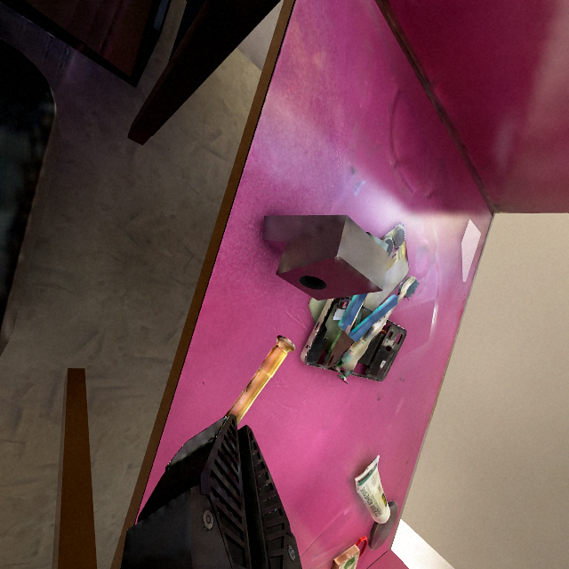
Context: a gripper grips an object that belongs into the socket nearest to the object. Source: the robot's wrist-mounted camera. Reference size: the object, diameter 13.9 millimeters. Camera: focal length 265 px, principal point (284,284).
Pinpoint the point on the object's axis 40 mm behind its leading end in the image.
(245,399)
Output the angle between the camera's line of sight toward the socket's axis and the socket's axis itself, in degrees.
65°
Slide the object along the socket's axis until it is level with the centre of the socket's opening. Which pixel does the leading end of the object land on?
(302,287)
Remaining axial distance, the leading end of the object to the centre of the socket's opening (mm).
36.4 mm
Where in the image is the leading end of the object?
(287,340)
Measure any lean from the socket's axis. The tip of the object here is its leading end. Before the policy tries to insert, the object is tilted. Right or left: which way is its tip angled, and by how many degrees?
Right, 18 degrees
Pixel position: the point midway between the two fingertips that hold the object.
(219,437)
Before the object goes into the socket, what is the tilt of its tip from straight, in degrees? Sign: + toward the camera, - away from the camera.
-6°
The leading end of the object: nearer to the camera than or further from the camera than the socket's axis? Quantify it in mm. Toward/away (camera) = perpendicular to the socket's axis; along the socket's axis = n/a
further, 11.1 mm
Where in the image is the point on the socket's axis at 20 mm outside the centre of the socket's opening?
(304,312)
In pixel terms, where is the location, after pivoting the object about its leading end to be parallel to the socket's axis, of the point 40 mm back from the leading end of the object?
(267,411)
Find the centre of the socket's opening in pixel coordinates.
(312,283)
